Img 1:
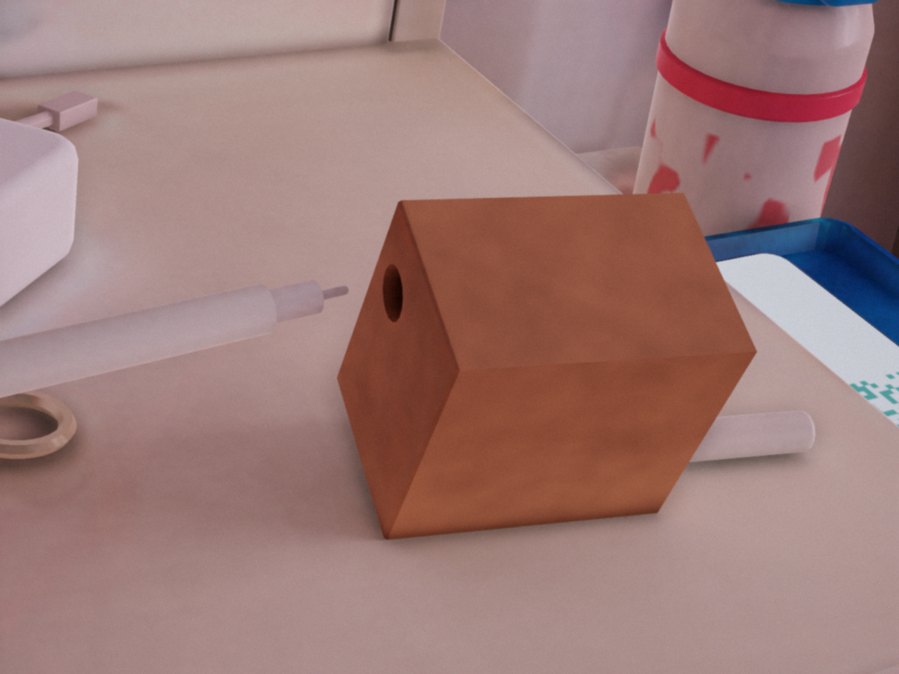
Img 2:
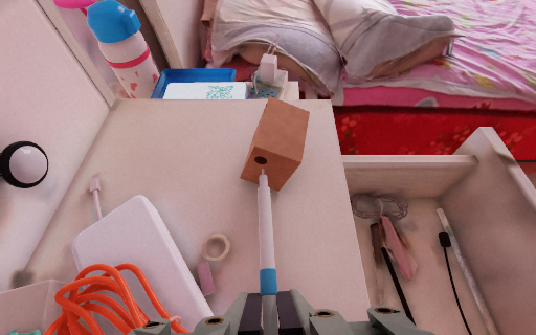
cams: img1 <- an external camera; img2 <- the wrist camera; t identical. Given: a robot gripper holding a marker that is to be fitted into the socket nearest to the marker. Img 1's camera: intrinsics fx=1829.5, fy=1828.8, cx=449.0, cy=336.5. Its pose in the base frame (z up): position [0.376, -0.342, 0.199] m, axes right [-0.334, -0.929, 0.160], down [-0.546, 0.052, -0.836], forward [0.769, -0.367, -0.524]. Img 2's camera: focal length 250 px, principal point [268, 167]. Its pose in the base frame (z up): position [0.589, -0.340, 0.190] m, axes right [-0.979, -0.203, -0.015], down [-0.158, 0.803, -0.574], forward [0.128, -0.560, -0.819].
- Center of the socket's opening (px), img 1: [392, 293]
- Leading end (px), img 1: [347, 289]
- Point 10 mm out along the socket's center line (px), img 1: [335, 295]
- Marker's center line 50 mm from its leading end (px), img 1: [63, 354]
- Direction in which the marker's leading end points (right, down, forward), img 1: [0.82, -0.21, 0.54]
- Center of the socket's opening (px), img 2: [260, 160]
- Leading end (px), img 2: [262, 168]
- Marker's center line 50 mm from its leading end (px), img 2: [266, 239]
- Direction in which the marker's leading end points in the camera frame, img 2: [-0.05, -0.83, 0.55]
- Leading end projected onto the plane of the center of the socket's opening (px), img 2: [265, 158]
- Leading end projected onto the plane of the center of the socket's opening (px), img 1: [402, 286]
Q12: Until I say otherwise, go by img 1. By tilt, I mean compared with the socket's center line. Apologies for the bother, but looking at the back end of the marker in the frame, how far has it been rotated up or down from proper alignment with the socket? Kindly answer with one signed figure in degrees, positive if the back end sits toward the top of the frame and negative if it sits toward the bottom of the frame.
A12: -9.0°
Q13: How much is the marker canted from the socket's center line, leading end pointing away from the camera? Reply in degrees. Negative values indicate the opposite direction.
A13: 11.8
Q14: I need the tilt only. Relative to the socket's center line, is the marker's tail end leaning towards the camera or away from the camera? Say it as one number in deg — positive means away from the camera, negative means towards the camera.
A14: -11.8
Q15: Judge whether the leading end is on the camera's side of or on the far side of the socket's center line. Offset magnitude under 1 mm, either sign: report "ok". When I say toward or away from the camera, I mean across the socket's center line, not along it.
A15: Camera's side
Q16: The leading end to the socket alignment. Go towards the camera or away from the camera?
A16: Away
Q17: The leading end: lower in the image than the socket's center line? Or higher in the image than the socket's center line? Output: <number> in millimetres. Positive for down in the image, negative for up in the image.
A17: -1.0
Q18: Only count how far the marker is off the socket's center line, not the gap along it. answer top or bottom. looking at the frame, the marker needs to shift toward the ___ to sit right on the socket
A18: bottom
